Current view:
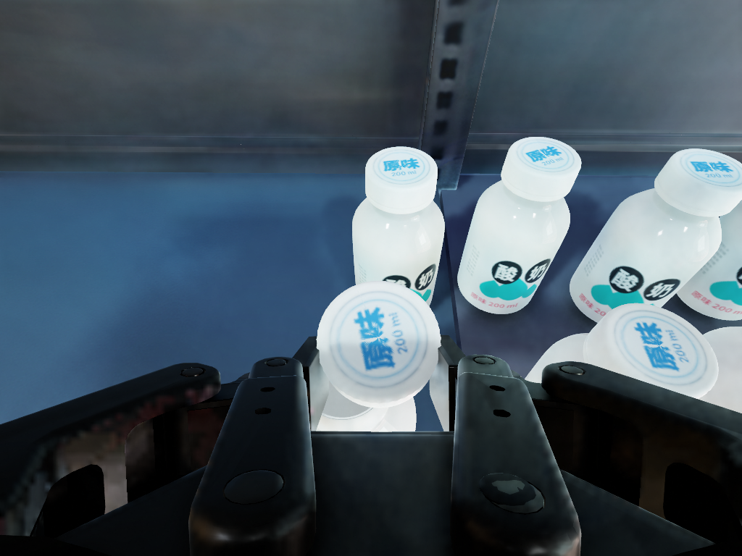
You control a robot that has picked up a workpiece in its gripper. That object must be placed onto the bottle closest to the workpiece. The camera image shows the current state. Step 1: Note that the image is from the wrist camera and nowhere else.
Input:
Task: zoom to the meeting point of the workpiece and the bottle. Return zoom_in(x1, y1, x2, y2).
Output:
zoom_in(240, 240, 480, 480)
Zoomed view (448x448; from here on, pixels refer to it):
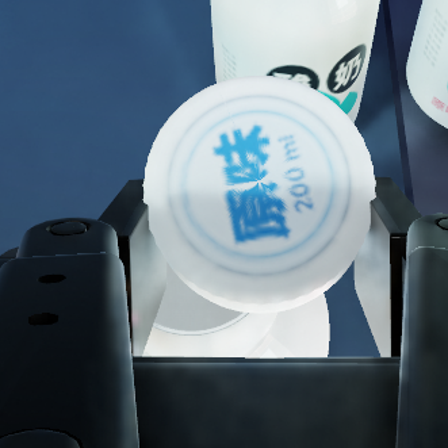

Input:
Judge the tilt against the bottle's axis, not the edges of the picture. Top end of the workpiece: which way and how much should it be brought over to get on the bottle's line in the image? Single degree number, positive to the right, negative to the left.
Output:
2°

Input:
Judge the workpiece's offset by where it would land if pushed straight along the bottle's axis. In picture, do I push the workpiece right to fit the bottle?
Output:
No

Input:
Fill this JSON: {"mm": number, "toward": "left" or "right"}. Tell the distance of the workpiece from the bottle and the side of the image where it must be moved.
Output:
{"mm": 12.9, "toward": "left"}

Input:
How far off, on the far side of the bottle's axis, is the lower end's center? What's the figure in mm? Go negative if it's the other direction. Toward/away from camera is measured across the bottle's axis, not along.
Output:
5.3

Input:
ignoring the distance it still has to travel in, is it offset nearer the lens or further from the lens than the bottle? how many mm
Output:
further from the lens, 5.3 mm

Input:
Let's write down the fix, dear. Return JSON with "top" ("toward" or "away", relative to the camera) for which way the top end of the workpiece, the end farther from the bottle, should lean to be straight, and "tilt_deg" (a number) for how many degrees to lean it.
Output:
{"top": "away", "tilt_deg": 15}

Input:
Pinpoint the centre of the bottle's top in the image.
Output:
(194, 252)

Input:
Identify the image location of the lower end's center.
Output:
(259, 202)

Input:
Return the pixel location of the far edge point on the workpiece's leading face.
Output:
(249, 102)

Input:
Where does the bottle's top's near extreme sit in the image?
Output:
(198, 341)

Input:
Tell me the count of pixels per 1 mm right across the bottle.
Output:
5.2

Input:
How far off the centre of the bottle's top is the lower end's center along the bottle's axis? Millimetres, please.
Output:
8.5 mm

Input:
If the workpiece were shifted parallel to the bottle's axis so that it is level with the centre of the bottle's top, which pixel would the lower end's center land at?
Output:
(259, 221)

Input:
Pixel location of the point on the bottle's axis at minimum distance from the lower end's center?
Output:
(191, 233)

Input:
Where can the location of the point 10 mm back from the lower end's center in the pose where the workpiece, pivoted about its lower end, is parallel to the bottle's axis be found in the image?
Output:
(259, 176)
